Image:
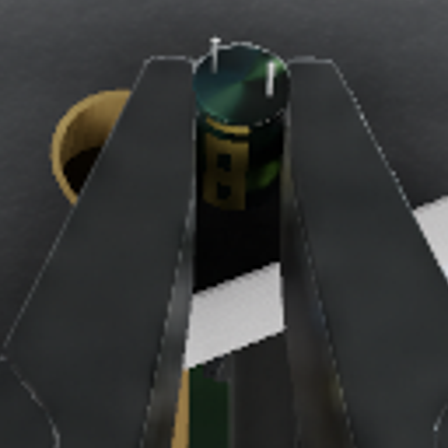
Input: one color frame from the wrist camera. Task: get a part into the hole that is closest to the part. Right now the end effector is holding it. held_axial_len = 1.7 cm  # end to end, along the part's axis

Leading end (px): (237, 173)
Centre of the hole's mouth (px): (124, 157)
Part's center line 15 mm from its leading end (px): (242, 69)
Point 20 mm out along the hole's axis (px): (152, 56)
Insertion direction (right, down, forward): [-0.24, 0.40, 0.88]
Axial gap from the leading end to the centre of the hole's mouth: 4 mm
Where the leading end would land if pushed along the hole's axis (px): (229, 192)

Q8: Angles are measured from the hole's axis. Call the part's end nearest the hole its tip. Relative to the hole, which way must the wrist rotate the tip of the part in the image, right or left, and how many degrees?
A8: Left, 10 degrees

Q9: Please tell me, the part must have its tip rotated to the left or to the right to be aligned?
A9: To the left.

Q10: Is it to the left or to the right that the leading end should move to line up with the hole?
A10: Left

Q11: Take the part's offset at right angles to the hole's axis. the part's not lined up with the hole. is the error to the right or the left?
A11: to the right

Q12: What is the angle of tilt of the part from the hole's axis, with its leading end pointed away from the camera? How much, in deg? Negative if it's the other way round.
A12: -8

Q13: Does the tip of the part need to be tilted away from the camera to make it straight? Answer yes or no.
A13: yes
